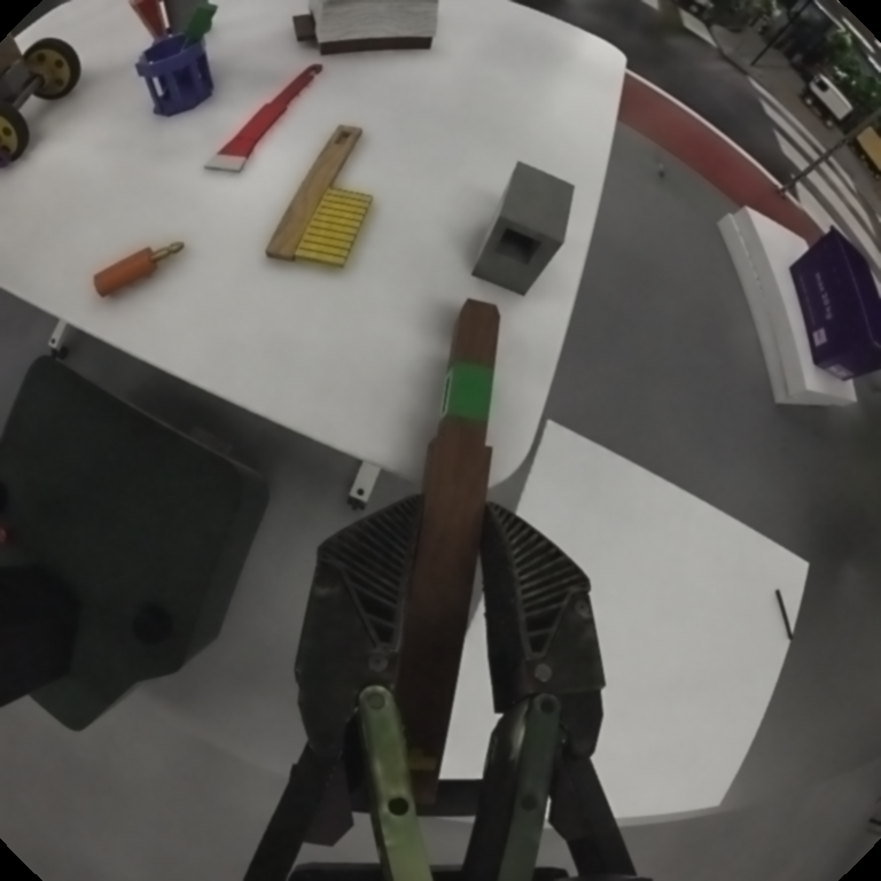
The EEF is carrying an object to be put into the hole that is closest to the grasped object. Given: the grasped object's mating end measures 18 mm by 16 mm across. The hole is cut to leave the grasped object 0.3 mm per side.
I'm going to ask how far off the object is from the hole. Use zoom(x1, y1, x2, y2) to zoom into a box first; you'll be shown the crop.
zoom(300, 150, 630, 480)
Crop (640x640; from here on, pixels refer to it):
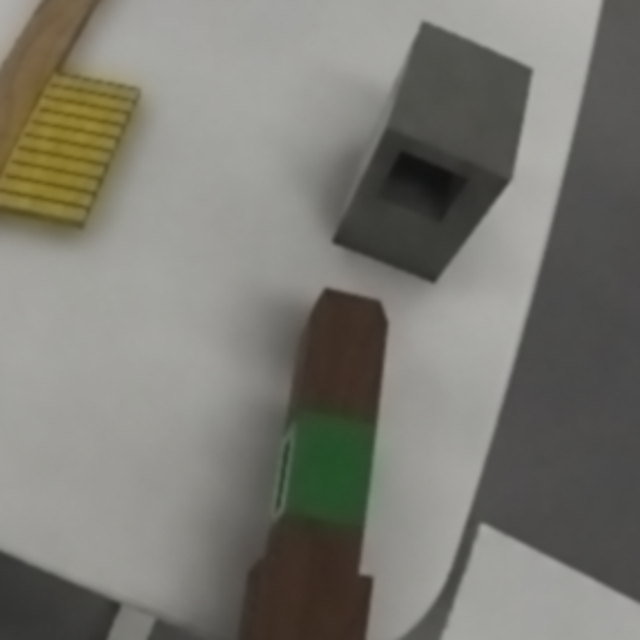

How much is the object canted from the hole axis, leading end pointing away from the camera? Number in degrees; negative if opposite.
-2

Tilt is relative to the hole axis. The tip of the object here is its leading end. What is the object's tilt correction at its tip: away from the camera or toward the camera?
The tip needs 2° away from the camera.

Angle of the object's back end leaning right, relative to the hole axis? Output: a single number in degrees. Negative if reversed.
9

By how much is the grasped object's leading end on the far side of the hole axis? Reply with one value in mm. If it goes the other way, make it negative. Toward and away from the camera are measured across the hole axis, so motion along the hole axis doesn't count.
8

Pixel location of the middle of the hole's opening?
(421, 187)

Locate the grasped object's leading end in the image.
(344, 308)

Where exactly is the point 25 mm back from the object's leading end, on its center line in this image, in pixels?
(331, 410)

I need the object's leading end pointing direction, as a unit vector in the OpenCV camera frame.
[0.15, -0.97, 0.20]

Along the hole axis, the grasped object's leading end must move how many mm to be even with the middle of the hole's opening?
34 mm

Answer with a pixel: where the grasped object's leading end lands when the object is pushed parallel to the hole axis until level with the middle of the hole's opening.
(380, 197)

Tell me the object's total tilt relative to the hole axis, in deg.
9
